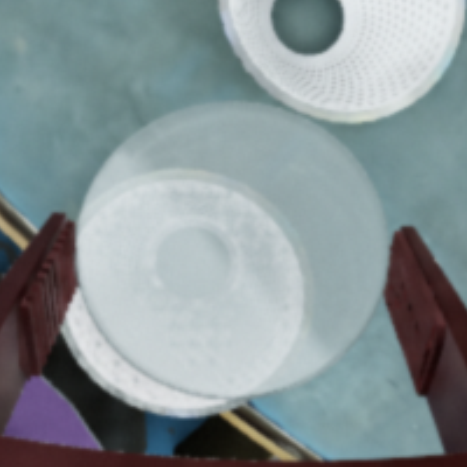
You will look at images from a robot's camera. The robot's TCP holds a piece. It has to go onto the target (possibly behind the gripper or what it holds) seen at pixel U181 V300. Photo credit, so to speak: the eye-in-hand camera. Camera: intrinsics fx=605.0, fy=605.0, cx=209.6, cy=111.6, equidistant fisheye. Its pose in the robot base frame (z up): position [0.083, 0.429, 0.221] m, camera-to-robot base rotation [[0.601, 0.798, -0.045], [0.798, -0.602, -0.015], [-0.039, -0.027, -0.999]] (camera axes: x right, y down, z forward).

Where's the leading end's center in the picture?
(231, 259)
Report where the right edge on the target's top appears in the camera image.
(315, 300)
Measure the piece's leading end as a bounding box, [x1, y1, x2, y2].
[77, 101, 387, 395]
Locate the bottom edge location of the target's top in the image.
(183, 418)
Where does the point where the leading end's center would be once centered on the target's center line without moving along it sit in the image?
(178, 311)
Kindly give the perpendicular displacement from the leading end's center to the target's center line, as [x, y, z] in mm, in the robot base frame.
[3.1, -20.5, 0.0]
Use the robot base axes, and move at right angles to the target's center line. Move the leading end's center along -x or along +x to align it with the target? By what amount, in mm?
+x, 3.1 mm
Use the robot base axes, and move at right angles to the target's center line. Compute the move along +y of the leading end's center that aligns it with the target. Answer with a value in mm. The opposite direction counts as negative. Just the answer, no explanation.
-20.5
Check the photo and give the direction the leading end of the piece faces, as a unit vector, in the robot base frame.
[-0.07, 0.05, -1.00]
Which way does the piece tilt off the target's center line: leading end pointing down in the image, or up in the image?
up
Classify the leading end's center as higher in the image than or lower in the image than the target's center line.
higher
